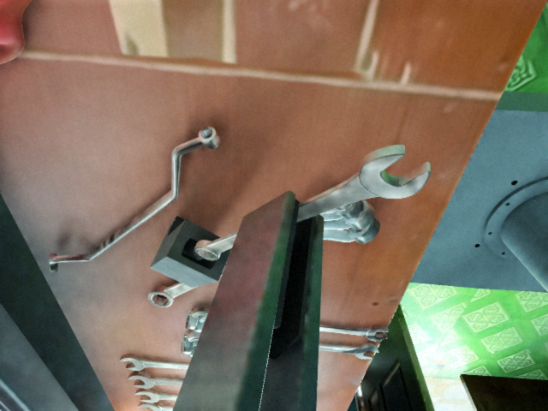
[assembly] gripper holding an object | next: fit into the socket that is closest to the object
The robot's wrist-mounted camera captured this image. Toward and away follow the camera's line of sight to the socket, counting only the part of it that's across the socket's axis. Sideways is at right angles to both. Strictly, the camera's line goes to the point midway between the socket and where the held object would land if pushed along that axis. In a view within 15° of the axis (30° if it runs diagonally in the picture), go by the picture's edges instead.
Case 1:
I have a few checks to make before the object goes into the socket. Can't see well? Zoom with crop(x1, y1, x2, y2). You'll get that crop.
crop(150, 190, 250, 290)
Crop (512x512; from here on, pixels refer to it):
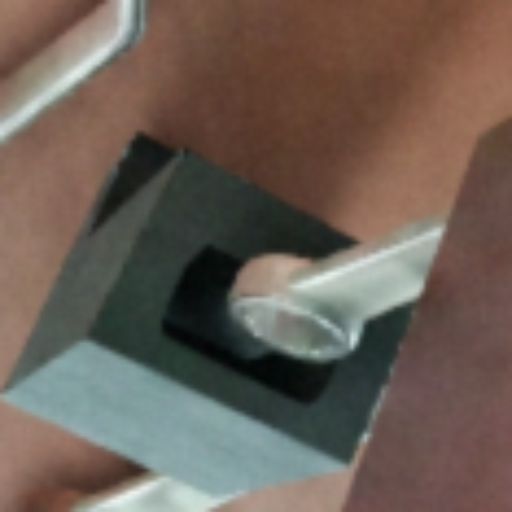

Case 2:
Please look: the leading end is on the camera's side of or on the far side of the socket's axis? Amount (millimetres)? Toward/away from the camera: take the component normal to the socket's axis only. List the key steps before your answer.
Leading end at [263, 322], socket at [258, 325]
Gap along the axis ≈ 1.5 mm
Pushed straight in, it lands at [260, 324]
Its miss has a component of 2.0 px away from the camera
Scale that way ≈ 8.51 px/mm
Offset = 2.0 / 8.51 = 0.2 mm
=> far side, 0.2 mm

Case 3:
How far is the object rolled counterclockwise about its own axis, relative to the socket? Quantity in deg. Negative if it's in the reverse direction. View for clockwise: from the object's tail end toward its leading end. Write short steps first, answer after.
Across its leading end, its midline runs from [231, 304] to [295, 340]
Matched to the socket, that would run from [231, 304] to [295, 341]
So it's rolled about 1° counterclockwise
=> 1

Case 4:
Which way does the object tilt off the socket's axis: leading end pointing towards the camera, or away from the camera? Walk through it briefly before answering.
If it were straight, the object would be seen about 19° from end-on
It's seen about 32° from end-on
Its tail end leans 32 - 19 = 13° away from the camera, so its leading end points towards the camera
=> towards
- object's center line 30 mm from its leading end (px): [411, 260]
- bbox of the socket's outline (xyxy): [153, 239, 356, 410]
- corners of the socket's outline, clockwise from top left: [200, 239], [356, 321], [316, 410], [153, 330]
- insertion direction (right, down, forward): [-0.49, 0.28, 0.83]
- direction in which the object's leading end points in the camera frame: [-0.66, 0.31, 0.68]
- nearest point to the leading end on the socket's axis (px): [262, 323]
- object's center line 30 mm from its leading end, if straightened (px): [354, 277]
